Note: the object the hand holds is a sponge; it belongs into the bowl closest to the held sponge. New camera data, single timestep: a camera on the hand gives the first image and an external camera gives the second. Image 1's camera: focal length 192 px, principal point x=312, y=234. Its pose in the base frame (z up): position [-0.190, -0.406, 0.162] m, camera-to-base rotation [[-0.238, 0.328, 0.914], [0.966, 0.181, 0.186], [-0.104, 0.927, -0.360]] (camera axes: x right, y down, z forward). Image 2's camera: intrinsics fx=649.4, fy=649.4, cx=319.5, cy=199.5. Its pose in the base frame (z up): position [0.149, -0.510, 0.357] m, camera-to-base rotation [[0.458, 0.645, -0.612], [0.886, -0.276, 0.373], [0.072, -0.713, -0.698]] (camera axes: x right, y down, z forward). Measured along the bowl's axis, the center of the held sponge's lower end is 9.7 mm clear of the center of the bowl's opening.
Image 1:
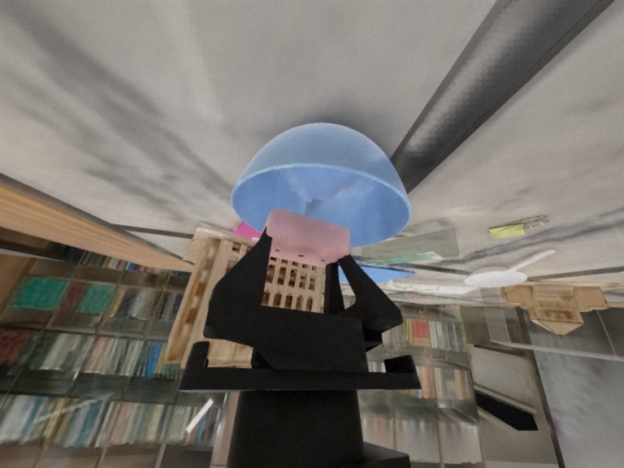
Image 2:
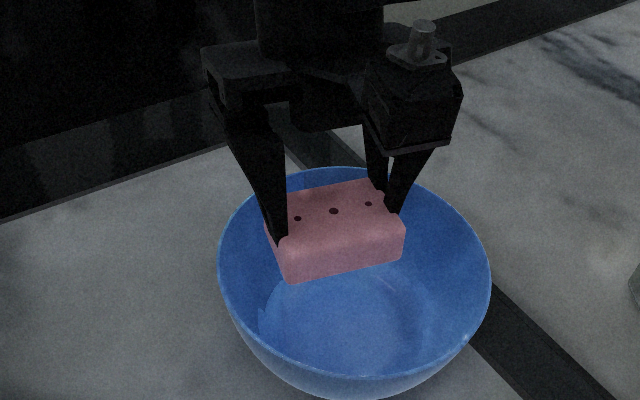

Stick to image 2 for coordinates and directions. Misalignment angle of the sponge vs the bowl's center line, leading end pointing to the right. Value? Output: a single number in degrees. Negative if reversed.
2
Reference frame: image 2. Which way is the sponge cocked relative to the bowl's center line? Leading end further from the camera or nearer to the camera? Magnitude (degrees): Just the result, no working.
3° nearer
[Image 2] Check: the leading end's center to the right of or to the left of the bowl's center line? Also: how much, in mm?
13 mm left
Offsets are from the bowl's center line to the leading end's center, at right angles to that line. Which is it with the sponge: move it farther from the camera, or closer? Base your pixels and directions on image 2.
Move it farther from the camera, 3 mm.
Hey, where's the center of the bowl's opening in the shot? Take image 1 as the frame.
x=318, y=222
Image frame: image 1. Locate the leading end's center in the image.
x=304, y=227
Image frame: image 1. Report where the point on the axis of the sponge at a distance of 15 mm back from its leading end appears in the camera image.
x=302, y=244
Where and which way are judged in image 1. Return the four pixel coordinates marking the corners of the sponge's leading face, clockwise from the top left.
x=274, y=204, x=350, y=227, x=325, y=244, x=263, y=228
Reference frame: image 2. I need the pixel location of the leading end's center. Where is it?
x=331, y=245
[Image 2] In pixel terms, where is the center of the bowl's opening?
x=354, y=256
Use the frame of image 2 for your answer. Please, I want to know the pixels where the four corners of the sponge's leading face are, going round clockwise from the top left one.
x=264, y=229, x=369, y=207, x=401, y=261, x=287, y=288
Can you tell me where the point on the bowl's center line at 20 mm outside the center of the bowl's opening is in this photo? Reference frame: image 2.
x=358, y=231
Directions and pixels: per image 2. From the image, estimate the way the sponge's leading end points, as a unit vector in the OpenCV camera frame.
[-0.04, 0.75, 0.66]
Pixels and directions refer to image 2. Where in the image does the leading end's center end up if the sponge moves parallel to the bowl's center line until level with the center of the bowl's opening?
x=329, y=257
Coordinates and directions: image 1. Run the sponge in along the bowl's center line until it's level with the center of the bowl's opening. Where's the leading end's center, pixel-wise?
x=305, y=217
